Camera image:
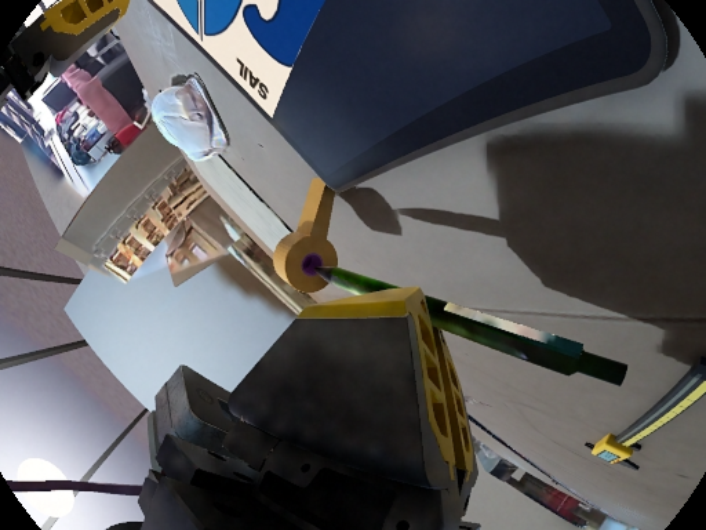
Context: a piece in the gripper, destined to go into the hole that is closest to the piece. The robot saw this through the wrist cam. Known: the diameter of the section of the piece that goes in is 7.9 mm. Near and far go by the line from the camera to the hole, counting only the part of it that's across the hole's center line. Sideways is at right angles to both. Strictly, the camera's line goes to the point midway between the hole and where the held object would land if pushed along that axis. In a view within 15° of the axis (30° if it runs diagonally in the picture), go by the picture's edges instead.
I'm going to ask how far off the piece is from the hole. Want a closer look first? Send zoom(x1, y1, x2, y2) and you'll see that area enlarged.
zoom(260, 190, 400, 330)
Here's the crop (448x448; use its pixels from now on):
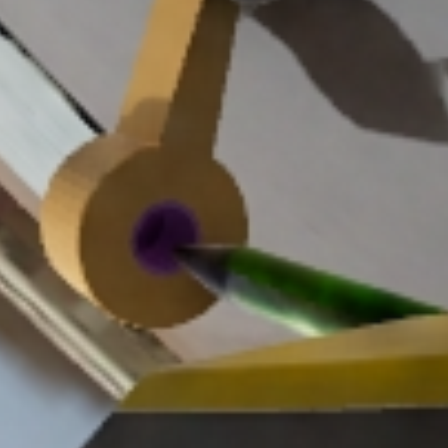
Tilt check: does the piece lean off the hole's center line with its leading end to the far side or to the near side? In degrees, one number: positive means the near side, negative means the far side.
4
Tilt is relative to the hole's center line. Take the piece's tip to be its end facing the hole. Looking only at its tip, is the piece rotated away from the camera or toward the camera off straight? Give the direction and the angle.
Toward the camera, 4°
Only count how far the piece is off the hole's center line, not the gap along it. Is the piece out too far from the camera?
No
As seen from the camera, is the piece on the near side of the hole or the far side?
near
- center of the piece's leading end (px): (176, 251)
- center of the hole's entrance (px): (166, 238)
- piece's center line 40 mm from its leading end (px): (320, 304)
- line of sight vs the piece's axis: 32°
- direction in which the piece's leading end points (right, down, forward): [-0.61, -0.17, 0.77]
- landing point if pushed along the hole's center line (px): (154, 240)
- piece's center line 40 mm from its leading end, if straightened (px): (297, 312)
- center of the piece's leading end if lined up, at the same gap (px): (189, 250)
